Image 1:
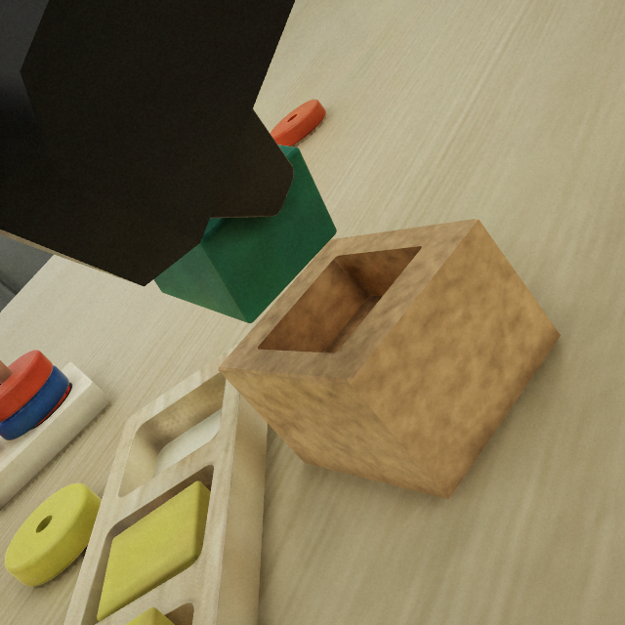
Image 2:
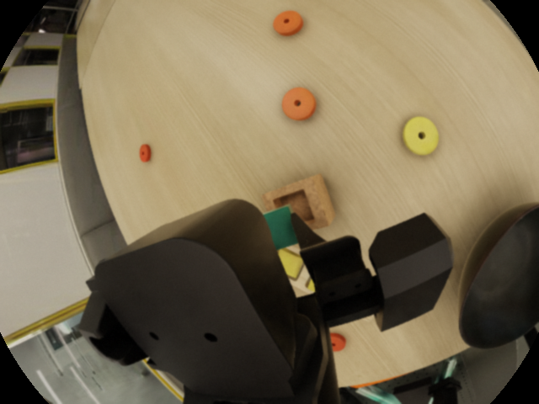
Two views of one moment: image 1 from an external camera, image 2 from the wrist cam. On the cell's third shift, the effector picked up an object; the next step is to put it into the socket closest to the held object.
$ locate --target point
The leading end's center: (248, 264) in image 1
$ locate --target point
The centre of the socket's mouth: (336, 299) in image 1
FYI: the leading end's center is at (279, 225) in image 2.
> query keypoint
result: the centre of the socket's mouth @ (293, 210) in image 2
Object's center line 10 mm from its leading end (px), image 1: (230, 232)
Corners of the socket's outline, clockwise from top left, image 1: (336, 255), (423, 245), (336, 353), (255, 349)
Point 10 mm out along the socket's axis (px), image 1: (311, 268)
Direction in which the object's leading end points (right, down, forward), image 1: [0.37, 0.70, 0.61]
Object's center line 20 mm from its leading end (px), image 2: (276, 230)
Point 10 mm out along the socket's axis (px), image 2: (289, 213)
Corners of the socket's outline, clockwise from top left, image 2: (272, 199), (303, 188), (315, 222), (284, 230)
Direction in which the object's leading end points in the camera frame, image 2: [0.18, -0.08, 0.98]
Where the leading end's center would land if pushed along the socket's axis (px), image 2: (287, 219)
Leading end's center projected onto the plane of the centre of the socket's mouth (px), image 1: (296, 320)

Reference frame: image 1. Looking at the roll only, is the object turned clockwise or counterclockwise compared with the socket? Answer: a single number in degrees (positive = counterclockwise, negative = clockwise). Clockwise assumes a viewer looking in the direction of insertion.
0

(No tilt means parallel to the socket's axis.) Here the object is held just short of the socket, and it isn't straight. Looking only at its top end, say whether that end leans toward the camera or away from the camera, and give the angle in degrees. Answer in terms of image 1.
Toward the camera, 17°

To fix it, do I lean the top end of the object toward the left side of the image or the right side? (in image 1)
Left side

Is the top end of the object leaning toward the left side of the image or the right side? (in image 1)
Right side

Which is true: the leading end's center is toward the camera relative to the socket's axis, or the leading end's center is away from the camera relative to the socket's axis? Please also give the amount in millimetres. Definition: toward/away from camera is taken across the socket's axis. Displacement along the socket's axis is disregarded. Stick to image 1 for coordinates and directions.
Away, 6.2 mm

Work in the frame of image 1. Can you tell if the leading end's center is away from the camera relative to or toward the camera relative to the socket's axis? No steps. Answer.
Away

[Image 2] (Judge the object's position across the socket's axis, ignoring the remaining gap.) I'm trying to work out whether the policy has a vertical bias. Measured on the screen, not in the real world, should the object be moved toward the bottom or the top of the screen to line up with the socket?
Top

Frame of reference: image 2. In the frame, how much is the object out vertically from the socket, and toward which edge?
10.4 mm, toward the bottom edge

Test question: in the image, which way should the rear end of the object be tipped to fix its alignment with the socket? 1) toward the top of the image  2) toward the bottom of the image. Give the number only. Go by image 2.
2

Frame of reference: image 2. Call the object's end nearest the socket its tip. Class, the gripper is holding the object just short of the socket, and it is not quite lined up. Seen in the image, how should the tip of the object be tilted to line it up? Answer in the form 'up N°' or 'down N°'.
up 9°
